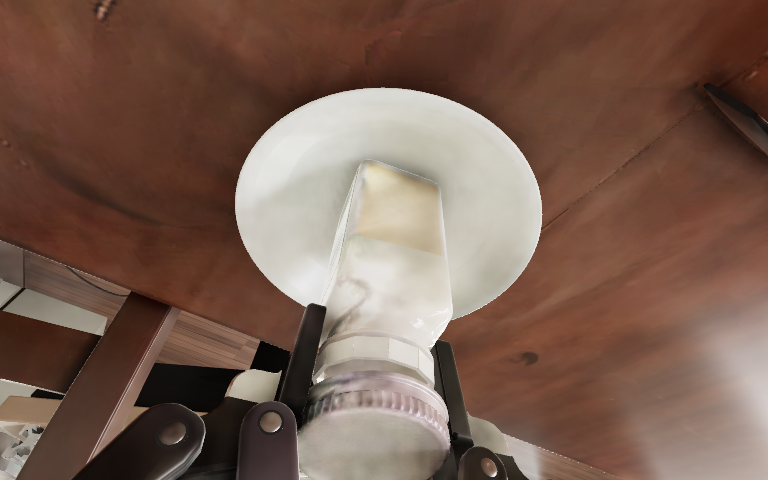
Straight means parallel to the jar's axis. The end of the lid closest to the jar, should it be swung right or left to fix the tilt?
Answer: It should be swung right.
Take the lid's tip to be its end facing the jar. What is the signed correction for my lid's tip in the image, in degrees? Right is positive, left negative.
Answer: 4°
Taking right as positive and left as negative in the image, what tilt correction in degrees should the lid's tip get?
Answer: 4°
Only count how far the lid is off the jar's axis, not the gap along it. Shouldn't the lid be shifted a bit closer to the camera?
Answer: No
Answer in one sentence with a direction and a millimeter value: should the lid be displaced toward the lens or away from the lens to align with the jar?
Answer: It should be displaced 2.3 mm away from the lens.
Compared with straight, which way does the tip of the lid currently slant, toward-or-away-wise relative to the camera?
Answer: Away from the camera
